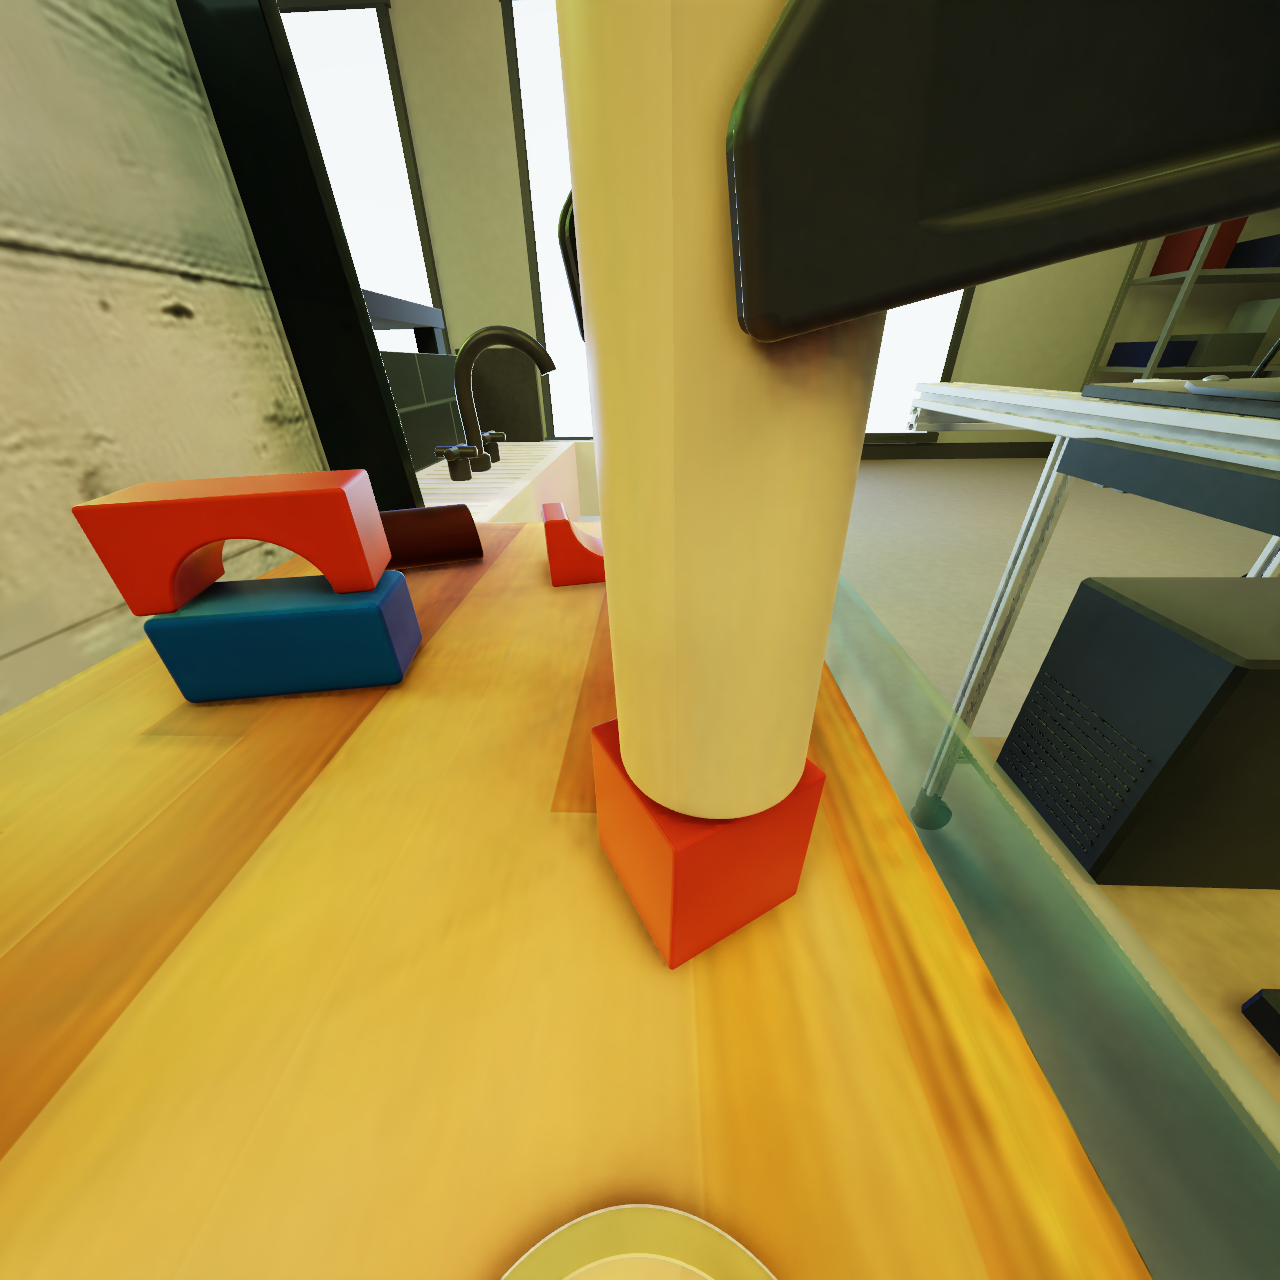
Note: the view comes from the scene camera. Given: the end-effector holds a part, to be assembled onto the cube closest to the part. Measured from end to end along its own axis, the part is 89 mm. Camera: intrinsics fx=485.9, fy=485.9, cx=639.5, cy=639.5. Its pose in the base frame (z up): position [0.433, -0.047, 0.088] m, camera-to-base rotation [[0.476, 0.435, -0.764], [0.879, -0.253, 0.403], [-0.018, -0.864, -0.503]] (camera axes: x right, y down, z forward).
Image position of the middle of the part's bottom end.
x=710, y=747
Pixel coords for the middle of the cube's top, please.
x=701, y=748
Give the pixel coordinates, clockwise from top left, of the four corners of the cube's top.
x=588, y=726, x=718, y=680, x=830, y=773, x=675, y=851
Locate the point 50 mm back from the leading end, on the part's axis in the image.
x=725, y=402
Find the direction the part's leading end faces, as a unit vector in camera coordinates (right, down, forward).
[0.04, 0.86, 0.52]
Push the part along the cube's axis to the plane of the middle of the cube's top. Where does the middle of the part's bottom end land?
x=709, y=756
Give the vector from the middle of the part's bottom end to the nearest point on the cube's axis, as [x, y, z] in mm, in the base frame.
[-2.3, -0.1, 0.0]
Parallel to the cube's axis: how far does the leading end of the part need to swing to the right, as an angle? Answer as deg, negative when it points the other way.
-1
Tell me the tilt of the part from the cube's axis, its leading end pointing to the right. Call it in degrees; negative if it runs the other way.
+1
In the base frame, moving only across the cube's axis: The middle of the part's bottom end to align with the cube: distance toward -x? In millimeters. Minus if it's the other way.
+2
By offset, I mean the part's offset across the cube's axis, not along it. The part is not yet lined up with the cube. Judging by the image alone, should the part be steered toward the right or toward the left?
Toward the left
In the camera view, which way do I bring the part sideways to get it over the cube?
To the left
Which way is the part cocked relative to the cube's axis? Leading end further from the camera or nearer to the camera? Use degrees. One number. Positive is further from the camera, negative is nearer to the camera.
+1
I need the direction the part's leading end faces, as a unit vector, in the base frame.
[0.00, 0.03, -1.00]
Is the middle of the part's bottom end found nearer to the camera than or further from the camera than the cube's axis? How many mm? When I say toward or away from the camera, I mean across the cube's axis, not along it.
Nearer, 2 mm
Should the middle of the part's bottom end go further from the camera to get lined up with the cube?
Yes
